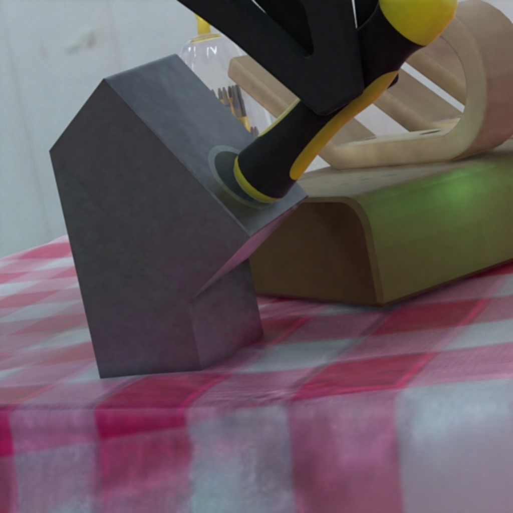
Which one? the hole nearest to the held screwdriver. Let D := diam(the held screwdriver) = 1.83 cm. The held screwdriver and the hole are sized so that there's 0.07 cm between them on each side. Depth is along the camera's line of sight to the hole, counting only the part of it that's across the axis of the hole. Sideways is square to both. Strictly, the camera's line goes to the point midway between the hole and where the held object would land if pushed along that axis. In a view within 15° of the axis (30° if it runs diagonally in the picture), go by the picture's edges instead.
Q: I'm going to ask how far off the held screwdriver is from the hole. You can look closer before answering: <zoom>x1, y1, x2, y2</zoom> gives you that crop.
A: <zoom>160, 20, 390, 250</zoom>
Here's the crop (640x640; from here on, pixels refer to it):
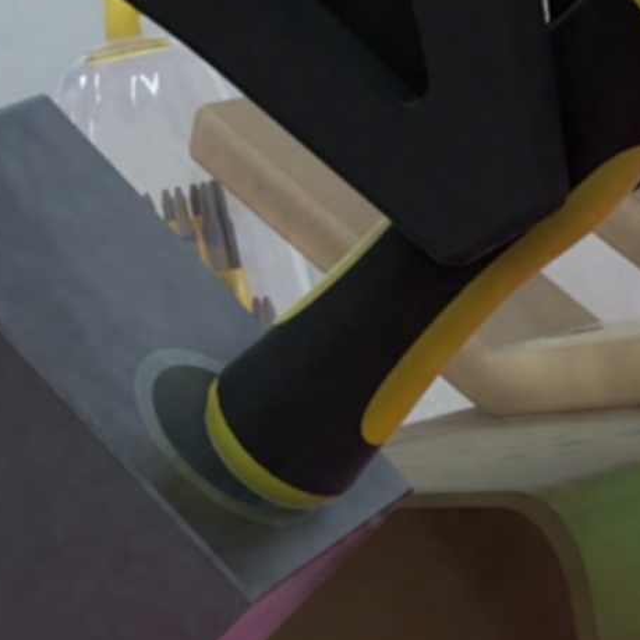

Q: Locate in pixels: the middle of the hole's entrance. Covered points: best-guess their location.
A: (228, 436)

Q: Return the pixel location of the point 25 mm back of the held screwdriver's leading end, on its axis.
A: (400, 305)

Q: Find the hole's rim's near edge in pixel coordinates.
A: (194, 471)

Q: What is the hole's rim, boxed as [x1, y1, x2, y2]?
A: [151, 364, 303, 509]

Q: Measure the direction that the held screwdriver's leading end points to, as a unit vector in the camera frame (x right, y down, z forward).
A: [-0.57, 0.57, 0.59]

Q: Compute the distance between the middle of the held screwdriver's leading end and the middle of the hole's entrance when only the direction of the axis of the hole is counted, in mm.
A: 0.4

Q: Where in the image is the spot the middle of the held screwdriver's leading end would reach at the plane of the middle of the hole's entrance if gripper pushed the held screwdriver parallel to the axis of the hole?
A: (258, 459)

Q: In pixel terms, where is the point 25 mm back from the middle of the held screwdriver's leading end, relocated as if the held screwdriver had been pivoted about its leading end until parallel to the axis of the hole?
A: (405, 300)

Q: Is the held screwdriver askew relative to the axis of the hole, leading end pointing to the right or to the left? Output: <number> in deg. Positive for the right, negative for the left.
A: 0

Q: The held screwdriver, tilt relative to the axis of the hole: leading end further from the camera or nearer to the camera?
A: further

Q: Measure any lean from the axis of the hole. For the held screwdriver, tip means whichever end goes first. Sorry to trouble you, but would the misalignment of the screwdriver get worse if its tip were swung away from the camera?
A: Yes

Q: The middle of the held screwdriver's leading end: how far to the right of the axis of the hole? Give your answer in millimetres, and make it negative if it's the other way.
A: 4.0

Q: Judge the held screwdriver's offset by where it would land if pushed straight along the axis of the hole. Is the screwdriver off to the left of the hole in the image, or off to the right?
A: It's off to the right.

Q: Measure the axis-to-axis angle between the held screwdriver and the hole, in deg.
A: 3
